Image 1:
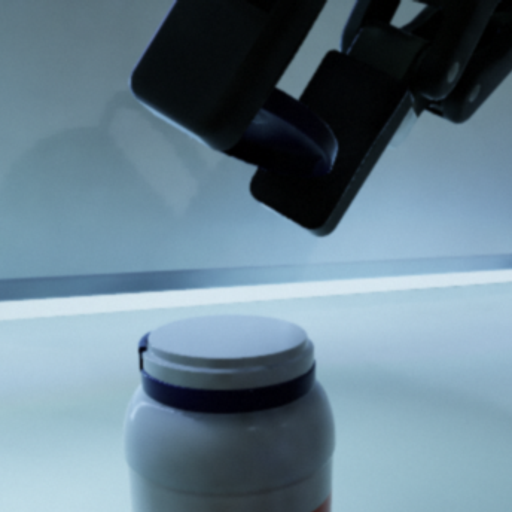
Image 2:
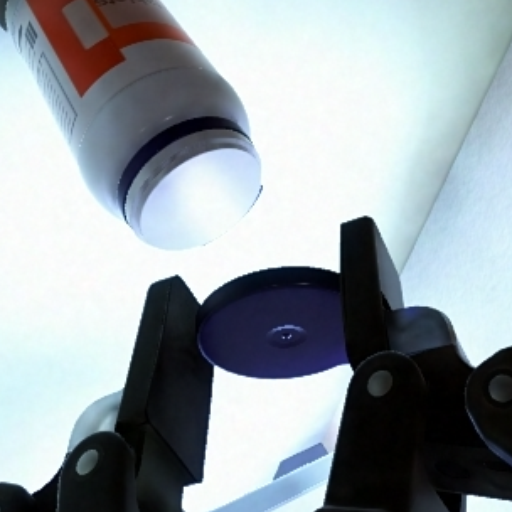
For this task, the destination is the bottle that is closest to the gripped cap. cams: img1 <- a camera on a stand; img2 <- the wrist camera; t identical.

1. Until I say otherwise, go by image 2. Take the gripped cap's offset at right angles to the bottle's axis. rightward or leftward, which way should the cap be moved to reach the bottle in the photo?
leftward

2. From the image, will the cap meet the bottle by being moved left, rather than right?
Yes

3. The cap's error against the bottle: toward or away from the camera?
Toward

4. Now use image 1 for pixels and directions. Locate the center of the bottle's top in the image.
[228, 333]

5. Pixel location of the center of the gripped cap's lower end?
[236, 133]

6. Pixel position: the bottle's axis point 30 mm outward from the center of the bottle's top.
[226, 193]

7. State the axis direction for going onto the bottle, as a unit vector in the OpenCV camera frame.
[-0.03, 0.95, 0.31]

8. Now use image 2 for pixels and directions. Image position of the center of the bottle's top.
[203, 202]

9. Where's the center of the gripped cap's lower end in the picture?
[287, 317]

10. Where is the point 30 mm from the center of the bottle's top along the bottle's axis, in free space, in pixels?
[260, 288]

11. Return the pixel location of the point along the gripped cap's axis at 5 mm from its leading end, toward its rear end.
[288, 338]

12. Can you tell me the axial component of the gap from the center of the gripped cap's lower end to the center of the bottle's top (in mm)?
42 mm

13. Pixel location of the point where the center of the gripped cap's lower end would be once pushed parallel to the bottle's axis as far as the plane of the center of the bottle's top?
[203, 190]

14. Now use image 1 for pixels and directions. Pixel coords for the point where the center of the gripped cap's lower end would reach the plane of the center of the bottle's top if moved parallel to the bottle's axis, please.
[238, 337]

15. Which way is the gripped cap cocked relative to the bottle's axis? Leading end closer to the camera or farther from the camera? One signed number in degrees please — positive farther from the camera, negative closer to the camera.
-17
